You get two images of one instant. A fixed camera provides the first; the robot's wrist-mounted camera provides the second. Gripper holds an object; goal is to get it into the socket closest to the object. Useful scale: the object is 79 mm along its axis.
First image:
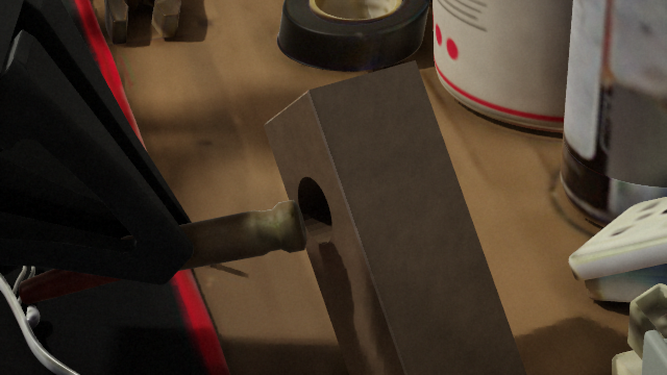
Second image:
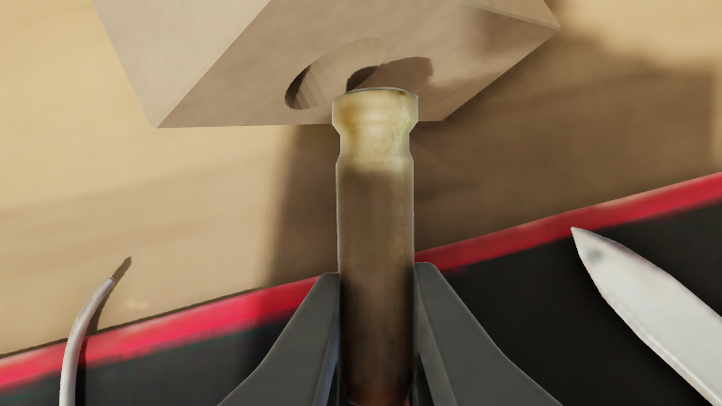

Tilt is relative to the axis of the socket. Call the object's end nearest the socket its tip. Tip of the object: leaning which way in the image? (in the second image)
Right

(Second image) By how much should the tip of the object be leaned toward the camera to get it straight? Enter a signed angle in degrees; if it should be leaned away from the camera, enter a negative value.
-8°

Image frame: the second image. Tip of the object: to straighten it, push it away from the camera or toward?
Away
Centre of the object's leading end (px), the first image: (302, 223)
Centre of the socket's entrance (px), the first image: (314, 210)
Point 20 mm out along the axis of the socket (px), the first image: (248, 231)
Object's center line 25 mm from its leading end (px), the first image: (212, 244)
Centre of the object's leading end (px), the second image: (374, 92)
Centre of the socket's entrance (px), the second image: (336, 75)
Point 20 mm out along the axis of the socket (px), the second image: (390, 174)
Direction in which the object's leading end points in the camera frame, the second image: [-0.04, -1.00, 0.04]
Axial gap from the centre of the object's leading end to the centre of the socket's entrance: 5.9 mm
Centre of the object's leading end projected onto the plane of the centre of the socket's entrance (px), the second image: (358, 64)
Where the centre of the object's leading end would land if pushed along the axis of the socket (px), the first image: (322, 217)
